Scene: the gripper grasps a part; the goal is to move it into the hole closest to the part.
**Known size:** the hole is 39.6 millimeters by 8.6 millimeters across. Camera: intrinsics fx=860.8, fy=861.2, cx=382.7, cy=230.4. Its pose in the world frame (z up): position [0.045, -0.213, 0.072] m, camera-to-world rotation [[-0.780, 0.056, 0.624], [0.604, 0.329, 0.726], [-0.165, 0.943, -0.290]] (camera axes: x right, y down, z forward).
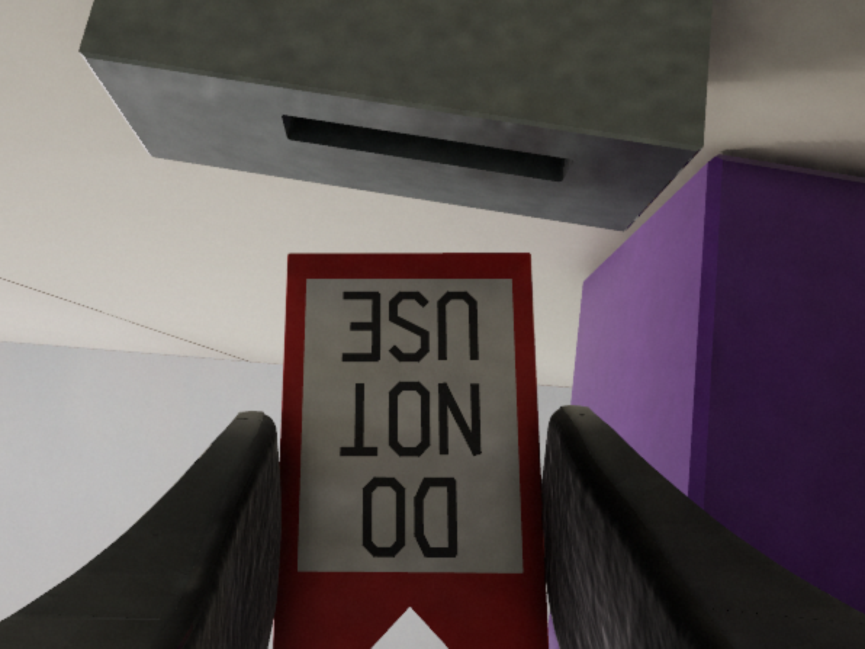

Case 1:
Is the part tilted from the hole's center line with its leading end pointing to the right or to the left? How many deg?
left, 9°

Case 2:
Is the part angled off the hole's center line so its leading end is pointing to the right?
no

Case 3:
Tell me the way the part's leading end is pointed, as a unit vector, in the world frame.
[0.12, -0.11, -0.99]

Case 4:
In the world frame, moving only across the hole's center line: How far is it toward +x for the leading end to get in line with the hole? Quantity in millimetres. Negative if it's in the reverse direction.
-8.9

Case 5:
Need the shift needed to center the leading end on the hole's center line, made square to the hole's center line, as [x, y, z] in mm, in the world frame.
[-8.9, -11.4, 0.0]

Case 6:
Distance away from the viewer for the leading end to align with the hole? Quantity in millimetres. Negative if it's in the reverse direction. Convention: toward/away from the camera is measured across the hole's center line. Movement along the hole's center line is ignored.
-14.5

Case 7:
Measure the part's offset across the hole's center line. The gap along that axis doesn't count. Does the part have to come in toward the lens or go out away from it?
in

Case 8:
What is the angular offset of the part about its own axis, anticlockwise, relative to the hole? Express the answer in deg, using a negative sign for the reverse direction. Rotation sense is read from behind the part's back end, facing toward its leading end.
2

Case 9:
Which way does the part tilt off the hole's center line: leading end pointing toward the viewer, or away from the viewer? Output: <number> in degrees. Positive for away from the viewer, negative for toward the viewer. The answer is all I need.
0

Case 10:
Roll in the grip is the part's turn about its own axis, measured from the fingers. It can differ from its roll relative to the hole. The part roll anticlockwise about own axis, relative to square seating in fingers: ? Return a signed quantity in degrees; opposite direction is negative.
1

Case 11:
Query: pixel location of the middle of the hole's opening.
[425, 149]

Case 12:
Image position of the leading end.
[408, 256]

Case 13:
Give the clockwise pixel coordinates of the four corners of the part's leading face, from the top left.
[287, 252], [531, 252], [526, 260], [291, 260]

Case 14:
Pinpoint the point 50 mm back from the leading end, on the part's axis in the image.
[409, 618]

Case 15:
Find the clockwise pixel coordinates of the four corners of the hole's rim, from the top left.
[281, 114], [574, 159], [561, 182], [287, 139]

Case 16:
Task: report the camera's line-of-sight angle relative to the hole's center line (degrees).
67°

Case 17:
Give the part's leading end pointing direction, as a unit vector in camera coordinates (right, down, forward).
[0.01, -0.96, 0.28]

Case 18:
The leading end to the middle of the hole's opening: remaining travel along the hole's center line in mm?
11.5 mm

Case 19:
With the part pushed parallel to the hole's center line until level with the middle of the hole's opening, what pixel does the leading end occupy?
[420, 185]

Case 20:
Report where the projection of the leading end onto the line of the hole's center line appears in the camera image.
[412, 228]

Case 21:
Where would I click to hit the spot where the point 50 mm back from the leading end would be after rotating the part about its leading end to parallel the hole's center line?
[350, 613]
